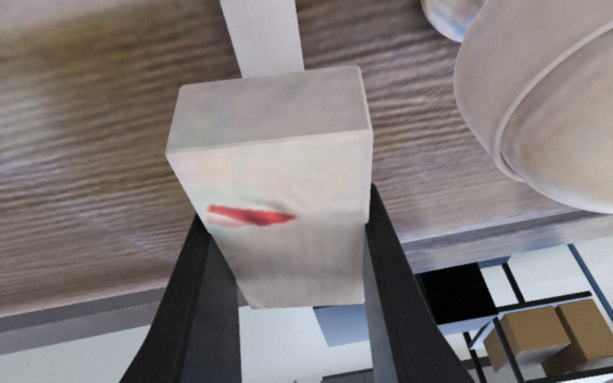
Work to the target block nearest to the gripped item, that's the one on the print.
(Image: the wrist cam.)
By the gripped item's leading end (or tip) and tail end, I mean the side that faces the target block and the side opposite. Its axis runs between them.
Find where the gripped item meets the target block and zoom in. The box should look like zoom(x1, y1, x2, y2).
zoom(80, 0, 460, 380)
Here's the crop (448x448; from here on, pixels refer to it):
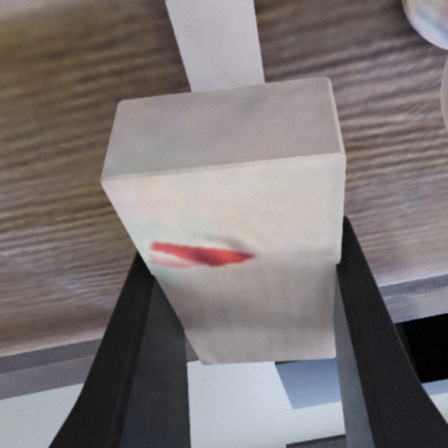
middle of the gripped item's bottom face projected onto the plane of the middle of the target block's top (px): [235, 120]
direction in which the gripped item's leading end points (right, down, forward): [-0.02, -0.80, 0.60]

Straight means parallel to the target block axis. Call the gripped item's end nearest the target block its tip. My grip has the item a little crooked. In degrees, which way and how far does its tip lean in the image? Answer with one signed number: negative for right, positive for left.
-6°

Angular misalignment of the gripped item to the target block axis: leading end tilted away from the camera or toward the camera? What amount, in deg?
away, 1°

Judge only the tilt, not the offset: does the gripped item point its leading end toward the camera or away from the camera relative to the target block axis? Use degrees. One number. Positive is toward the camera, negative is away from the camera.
-1

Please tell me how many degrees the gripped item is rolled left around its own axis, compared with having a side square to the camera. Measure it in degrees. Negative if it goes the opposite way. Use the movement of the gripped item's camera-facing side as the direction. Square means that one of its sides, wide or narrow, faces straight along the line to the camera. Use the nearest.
8

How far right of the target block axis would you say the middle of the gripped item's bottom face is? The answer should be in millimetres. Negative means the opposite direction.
-0.2
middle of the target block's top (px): [236, 126]

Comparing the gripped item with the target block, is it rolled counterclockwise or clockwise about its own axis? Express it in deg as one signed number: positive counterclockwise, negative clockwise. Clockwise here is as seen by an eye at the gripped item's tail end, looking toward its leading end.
-1

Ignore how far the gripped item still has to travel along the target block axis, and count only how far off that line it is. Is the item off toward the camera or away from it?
toward
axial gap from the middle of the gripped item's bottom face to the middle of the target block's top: 28.0 mm
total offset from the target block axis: 1.8 mm
